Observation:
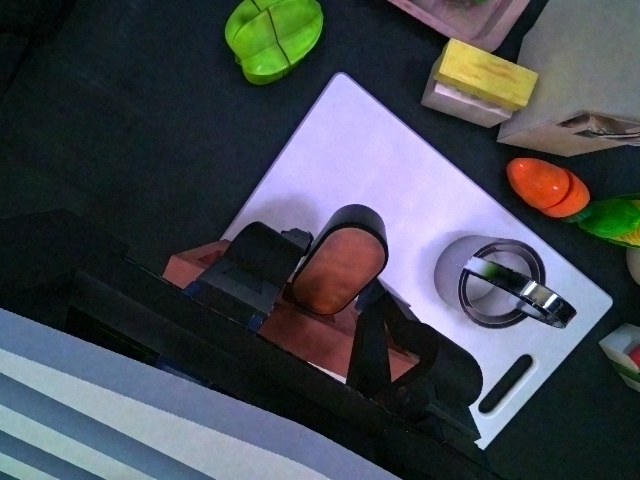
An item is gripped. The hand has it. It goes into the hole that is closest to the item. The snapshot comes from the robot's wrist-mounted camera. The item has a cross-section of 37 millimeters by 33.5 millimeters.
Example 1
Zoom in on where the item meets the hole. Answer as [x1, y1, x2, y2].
[230, 190, 410, 370]
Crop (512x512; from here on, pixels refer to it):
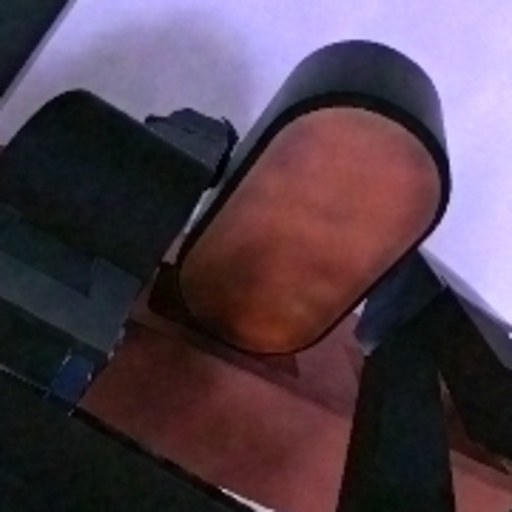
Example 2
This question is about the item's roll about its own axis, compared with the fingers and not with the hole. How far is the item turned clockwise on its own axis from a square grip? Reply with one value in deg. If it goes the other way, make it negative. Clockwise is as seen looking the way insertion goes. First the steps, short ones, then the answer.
Across its leading end, its midline runs from (205, 275) to (258, 308)
Square in the fingers, that would run from (205, 276) to (258, 308)
So it's rolled about 1° clockwise
Answer: 1
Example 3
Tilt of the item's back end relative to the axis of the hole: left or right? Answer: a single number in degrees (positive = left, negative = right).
-10
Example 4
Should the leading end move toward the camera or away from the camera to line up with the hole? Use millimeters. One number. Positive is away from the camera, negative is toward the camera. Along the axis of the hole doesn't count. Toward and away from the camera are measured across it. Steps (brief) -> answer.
Leading end at (231, 292), hole at (224, 313)
Gap along the axis ≈ 6.7 mm
Pushed straight in, it lands at (219, 315)
Its miss has a component of 4.3 px toward the camera
Scale that way ≈ 1.45 px/mm
Offset = 4.3 / 1.45 = 3.0 mm
Answer: 3.0
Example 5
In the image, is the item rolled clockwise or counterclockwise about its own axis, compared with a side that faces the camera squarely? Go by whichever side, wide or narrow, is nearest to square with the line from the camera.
counterclockwise
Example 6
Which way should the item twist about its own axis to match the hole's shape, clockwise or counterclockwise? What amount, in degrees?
3° counterclockwise
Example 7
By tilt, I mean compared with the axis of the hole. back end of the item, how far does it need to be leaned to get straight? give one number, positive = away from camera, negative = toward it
+23°
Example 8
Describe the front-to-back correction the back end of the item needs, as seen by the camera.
Leaning away from the camera
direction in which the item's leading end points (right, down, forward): [-0.51, 0.71, 0.48]
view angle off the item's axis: 49°
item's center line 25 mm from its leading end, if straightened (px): (277, 203)
